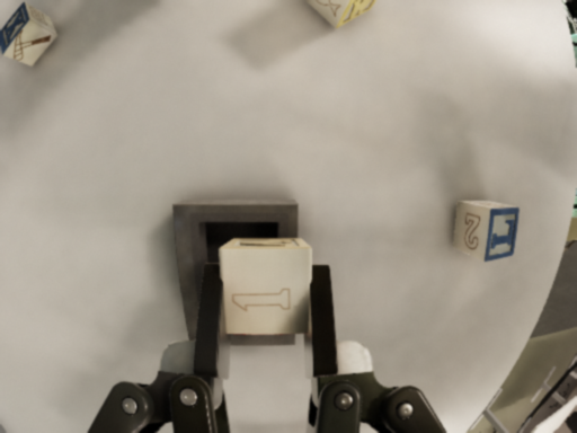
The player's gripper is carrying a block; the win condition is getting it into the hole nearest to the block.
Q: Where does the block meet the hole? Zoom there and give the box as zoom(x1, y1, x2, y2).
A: zoom(150, 170, 370, 390)
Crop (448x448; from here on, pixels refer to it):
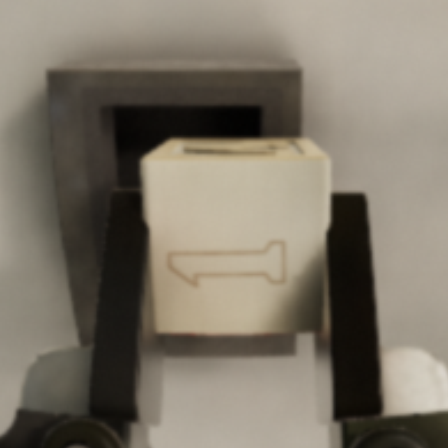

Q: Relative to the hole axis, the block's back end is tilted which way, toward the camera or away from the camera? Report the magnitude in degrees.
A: 9° toward

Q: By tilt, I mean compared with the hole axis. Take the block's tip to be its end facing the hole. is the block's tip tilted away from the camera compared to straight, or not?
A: yes

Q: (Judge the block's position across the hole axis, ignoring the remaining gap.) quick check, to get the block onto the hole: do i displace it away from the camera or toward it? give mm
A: toward the camera, 1.7 mm

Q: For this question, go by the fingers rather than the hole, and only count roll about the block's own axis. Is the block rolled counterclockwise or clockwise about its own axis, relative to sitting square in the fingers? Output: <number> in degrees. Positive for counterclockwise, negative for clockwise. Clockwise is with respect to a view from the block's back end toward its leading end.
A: +1

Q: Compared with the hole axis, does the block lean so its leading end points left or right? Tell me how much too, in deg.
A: 2° right

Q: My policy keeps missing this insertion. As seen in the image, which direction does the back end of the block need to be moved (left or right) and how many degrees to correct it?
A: Right, 2 degrees

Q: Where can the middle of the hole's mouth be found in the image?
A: (182, 185)

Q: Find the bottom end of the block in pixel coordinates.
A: (239, 208)

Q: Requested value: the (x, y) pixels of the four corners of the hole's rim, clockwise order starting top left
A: (99, 105), (263, 104), (263, 256), (111, 255)

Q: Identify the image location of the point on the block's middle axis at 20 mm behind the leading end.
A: (238, 234)

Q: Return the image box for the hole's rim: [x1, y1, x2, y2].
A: [99, 104, 263, 256]

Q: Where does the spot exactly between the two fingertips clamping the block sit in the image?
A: (239, 214)

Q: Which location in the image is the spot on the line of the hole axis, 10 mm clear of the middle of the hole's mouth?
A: (178, 201)

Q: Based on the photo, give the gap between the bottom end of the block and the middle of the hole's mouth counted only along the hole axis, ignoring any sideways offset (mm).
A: 5.2

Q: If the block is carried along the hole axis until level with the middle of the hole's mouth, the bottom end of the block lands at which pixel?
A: (239, 200)

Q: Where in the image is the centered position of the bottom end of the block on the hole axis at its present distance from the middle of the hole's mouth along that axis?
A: (180, 193)
